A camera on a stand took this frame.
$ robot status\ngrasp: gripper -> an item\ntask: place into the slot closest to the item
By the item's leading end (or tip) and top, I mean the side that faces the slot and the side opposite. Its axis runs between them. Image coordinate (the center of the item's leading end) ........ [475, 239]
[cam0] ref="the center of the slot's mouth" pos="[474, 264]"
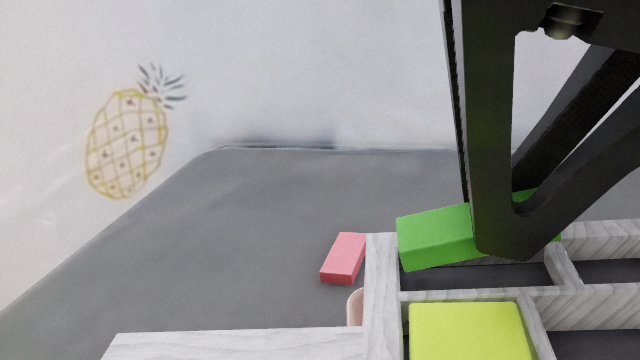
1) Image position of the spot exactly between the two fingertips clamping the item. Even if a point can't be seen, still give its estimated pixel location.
[493, 231]
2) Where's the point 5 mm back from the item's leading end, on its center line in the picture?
[471, 225]
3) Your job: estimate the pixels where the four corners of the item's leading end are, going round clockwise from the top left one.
[400, 237], [541, 206], [562, 241], [404, 274]
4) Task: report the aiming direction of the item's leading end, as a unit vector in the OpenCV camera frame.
[0.30, 0.86, 0.41]
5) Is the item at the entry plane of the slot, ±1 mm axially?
No
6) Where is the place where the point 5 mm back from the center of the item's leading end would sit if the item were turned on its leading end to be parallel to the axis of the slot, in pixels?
[474, 224]
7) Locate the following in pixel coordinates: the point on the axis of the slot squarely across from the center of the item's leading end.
[474, 239]
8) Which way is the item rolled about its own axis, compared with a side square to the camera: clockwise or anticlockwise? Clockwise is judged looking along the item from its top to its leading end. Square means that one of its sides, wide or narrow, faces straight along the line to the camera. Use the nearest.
Anticlockwise
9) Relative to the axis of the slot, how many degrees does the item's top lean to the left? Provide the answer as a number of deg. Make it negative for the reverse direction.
10.0
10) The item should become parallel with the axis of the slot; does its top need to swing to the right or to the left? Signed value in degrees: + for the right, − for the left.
10.0
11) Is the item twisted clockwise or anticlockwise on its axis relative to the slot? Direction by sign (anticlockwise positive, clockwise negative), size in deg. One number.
1.7
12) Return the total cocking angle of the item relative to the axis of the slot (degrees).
10.2 degrees
